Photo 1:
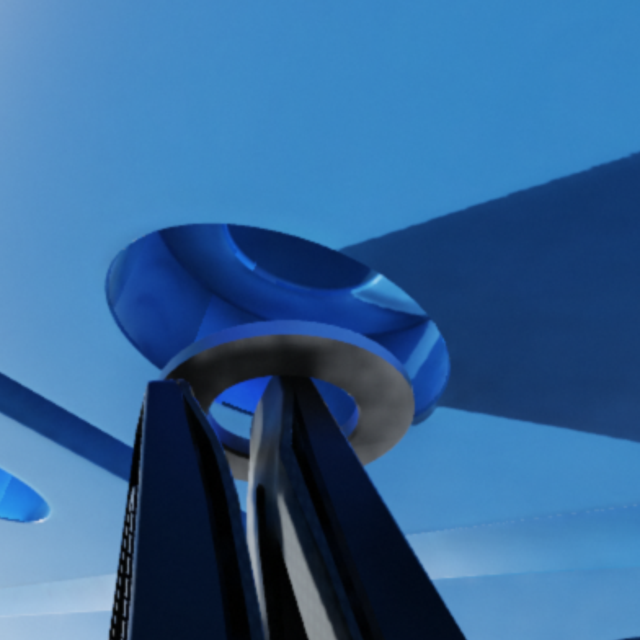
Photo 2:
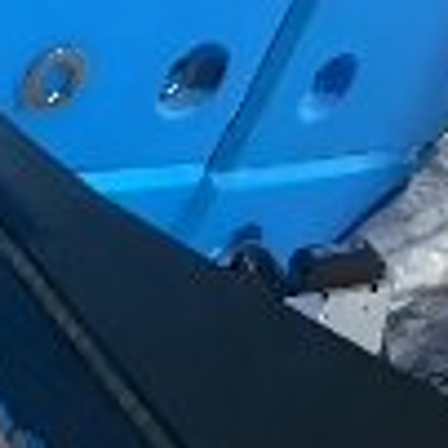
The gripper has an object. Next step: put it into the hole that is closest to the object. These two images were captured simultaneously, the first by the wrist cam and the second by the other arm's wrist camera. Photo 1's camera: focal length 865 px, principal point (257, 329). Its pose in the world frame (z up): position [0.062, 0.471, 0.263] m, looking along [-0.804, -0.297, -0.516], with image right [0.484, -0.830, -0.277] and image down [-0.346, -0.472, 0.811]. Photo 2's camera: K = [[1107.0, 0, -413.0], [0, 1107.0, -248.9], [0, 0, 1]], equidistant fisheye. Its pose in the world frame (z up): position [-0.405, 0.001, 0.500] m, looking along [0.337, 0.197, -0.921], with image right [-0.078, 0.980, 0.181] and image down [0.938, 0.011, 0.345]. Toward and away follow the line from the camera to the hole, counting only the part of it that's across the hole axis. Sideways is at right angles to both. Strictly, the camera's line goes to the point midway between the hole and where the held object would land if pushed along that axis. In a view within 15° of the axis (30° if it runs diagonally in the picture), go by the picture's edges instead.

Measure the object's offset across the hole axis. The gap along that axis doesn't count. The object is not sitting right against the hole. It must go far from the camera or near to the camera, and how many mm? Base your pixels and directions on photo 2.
Far from the camera, by 5 mm.
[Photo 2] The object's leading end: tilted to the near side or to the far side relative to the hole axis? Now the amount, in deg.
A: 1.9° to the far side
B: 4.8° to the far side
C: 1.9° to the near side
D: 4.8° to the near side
C
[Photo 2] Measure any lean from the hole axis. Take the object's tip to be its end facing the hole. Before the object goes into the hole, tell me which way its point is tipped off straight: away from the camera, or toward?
Toward
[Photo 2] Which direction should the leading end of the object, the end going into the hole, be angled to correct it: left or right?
left
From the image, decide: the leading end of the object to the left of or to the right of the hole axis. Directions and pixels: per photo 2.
left
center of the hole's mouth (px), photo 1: (270, 342)
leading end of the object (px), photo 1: (282, 402)
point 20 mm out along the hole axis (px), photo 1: (218, 501)
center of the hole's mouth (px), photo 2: (234, 251)
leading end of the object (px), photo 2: (234, 255)
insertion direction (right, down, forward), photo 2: [-0.18, -0.35, 0.92]
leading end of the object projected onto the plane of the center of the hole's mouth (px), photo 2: (230, 250)
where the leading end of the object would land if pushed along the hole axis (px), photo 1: (292, 368)
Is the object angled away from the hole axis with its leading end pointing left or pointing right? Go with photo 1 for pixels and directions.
left
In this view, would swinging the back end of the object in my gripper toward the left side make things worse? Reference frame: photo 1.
No
